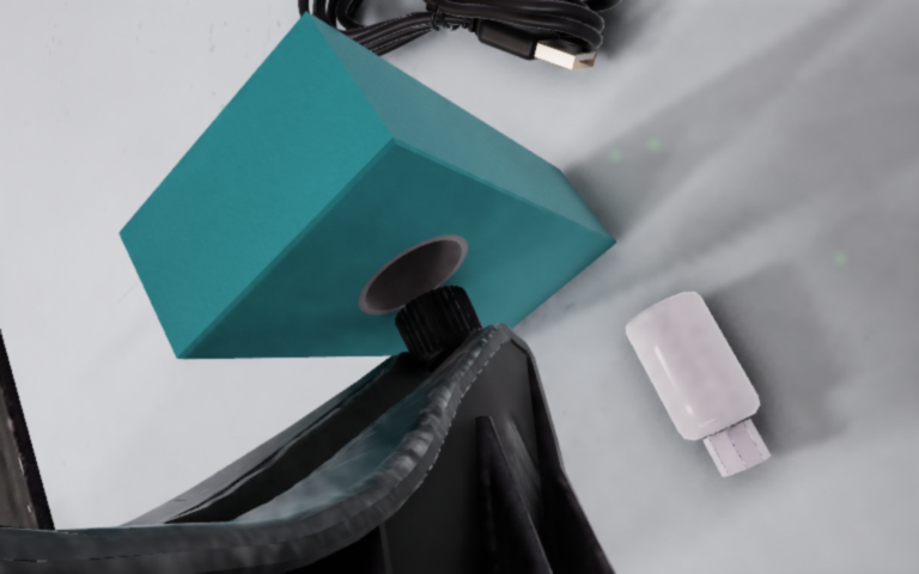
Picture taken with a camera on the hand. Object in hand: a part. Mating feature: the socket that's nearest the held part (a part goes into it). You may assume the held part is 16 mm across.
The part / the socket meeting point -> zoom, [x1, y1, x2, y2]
[340, 230, 510, 400]
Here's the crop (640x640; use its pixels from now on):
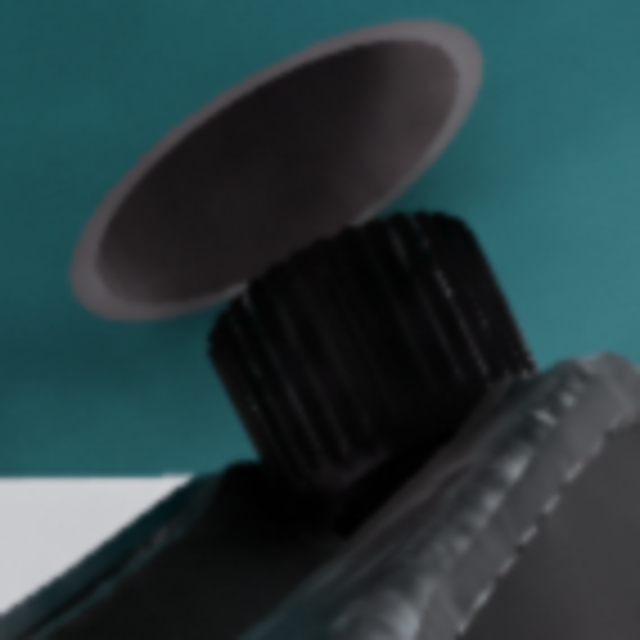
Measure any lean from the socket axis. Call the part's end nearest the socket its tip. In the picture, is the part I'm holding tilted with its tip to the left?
No
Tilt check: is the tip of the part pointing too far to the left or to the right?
right
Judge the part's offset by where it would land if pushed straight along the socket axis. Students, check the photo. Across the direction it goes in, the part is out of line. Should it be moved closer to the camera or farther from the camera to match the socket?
Closer
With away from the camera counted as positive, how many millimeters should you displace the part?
-9.3 mm
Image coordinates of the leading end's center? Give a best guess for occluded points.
(337, 287)
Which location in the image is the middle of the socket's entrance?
(281, 176)
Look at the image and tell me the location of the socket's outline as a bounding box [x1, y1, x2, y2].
[96, 39, 459, 303]
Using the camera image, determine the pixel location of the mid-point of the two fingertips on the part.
(382, 381)
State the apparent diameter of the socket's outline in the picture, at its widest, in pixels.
418 px
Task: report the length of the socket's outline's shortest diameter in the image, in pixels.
165 px
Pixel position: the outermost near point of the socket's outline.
(233, 100)
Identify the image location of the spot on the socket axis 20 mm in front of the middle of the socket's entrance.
(482, 491)
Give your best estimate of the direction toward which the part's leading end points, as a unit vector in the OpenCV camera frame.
[-0.42, -0.83, 0.37]
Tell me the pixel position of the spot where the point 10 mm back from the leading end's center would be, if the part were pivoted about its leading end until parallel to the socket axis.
(432, 435)
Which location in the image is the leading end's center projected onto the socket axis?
(313, 226)
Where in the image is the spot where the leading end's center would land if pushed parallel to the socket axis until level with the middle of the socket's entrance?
(307, 239)
